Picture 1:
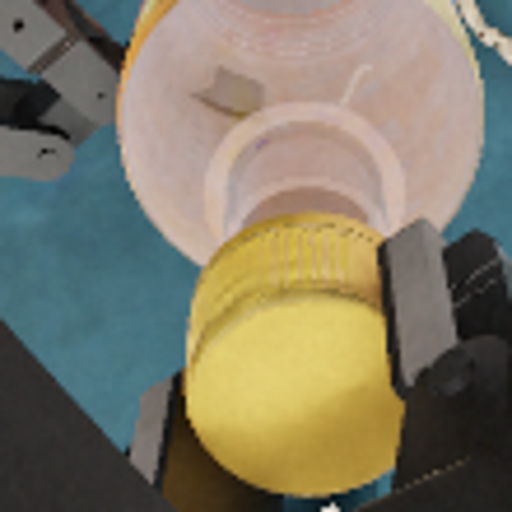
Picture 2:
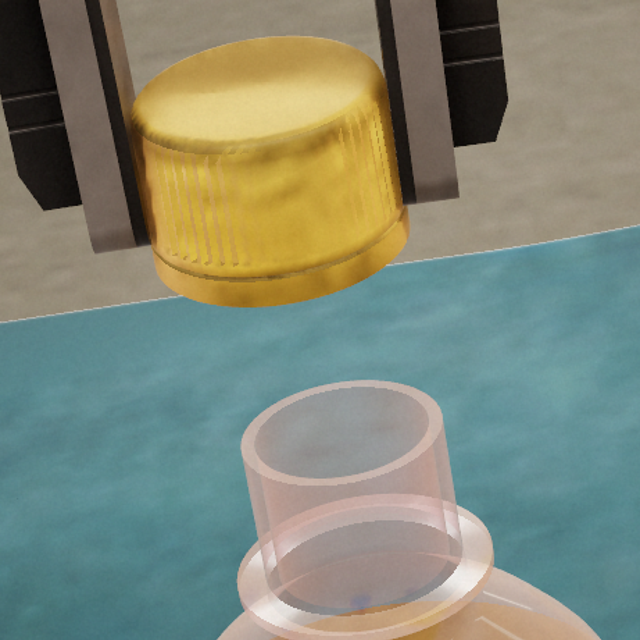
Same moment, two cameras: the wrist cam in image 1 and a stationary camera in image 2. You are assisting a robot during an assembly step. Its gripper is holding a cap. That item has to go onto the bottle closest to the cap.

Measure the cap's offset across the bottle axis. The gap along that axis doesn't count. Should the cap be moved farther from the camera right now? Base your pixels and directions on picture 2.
Yes

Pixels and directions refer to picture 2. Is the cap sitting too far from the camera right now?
No

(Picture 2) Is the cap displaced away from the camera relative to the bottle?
No

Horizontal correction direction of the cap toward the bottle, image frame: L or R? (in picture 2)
R
